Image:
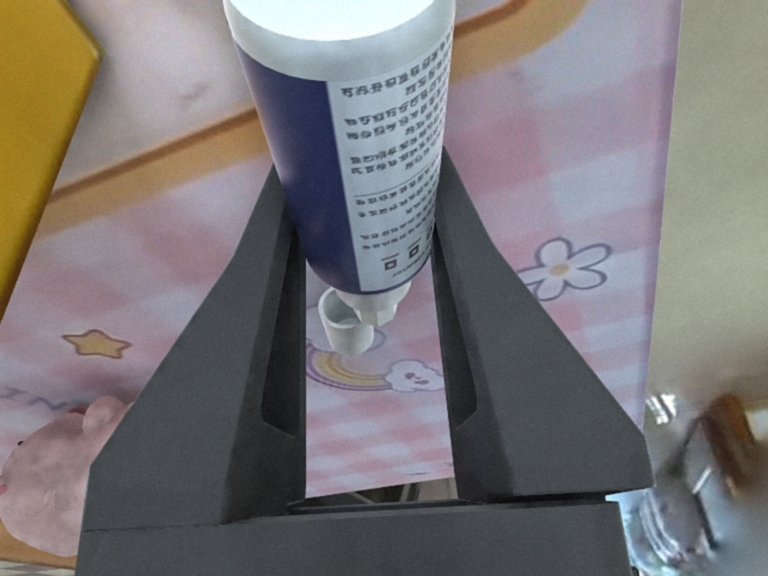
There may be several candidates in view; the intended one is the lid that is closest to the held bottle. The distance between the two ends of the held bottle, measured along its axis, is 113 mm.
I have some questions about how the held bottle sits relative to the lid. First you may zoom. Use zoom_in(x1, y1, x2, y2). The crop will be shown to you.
zoom_in(270, 180, 480, 390)
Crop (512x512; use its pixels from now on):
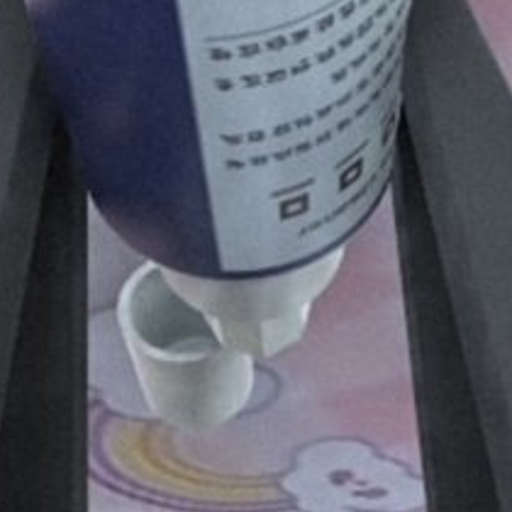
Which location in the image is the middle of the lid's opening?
x=183, y=305
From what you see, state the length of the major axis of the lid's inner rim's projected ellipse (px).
110 px
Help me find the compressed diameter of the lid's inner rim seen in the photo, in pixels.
92 px
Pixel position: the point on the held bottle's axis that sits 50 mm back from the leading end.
x=234, y=99
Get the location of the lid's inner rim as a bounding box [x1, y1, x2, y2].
[129, 259, 238, 352]
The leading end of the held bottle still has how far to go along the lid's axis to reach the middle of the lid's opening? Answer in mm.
10.7 mm
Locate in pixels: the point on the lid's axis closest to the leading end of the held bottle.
x=175, y=262
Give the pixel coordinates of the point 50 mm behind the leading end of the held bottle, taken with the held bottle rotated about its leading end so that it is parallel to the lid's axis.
x=229, y=39
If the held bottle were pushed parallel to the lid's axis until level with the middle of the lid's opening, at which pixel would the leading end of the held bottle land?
x=262, y=349
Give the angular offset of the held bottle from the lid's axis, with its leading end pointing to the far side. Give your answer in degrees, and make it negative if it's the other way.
8
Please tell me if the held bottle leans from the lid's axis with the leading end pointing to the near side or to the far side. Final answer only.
Far side
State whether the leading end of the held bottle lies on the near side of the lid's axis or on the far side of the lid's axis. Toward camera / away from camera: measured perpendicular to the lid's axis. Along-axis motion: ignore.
Near side
